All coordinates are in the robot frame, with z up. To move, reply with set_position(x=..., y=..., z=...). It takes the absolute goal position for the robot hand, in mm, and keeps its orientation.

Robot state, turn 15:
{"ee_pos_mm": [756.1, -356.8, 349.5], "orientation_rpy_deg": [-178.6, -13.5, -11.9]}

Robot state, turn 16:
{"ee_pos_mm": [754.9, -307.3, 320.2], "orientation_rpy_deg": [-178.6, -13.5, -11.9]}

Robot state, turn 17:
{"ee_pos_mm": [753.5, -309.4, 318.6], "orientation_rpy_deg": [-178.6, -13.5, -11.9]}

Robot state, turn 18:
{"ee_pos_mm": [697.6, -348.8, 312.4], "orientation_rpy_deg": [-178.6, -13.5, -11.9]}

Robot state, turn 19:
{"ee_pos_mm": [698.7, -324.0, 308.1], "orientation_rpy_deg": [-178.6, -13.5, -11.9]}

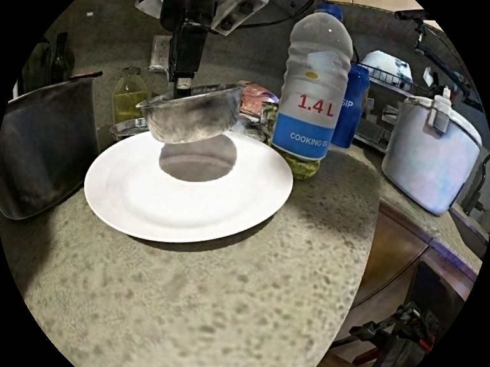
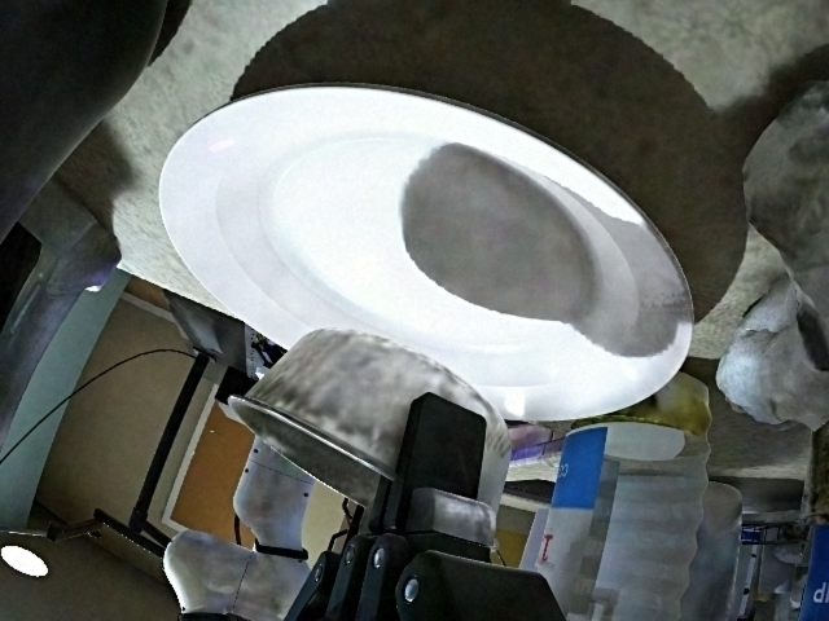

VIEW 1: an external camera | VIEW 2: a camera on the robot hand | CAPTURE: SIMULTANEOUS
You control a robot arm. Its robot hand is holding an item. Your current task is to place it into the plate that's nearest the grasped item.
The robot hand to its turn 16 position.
set_position(x=754.9, y=-307.3, z=320.2)
